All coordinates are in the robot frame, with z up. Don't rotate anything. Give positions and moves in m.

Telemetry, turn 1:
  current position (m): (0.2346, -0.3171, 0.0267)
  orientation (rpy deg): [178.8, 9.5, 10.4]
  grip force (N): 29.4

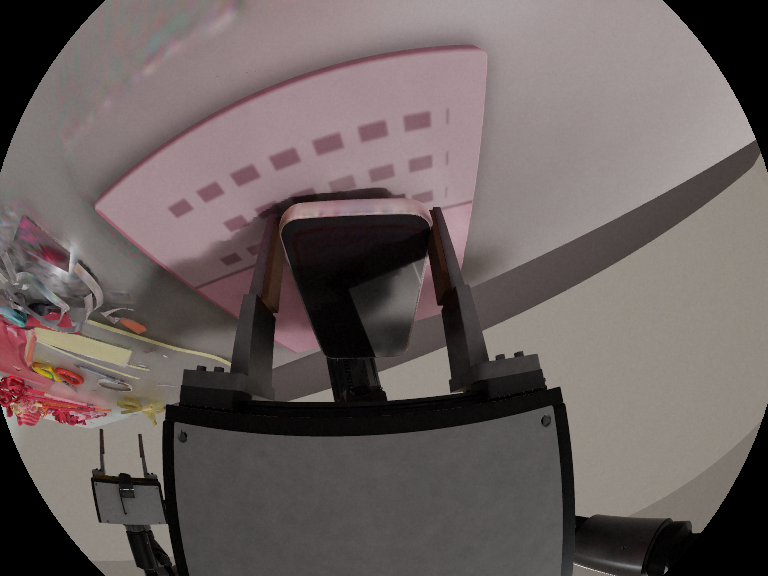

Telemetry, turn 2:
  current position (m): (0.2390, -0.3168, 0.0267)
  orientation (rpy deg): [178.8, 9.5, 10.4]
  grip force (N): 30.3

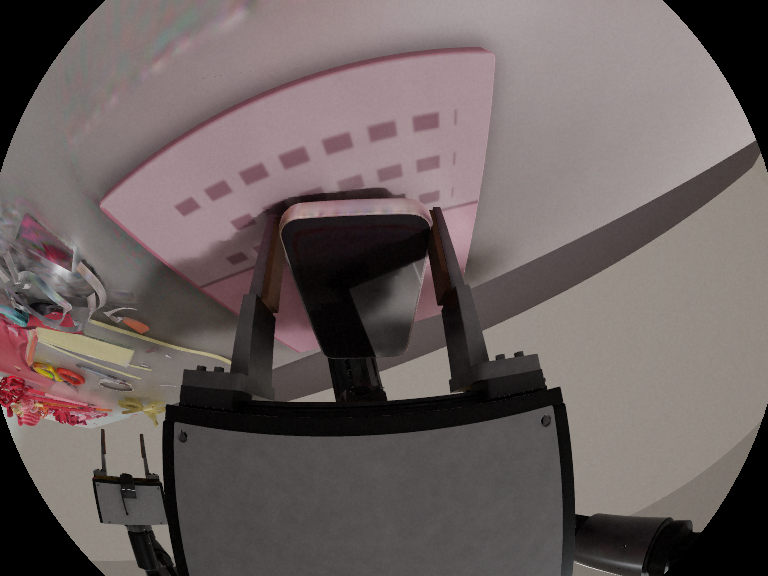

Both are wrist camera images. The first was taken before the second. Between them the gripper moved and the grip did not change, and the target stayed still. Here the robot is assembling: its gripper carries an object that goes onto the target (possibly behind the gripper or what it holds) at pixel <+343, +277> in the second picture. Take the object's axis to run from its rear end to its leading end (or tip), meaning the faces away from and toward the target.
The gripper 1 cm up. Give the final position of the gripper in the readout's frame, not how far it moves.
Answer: (0.2390, -0.3168, 0.0367)

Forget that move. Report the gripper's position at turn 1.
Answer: (0.2346, -0.3171, 0.0267)

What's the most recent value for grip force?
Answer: 30.3 N
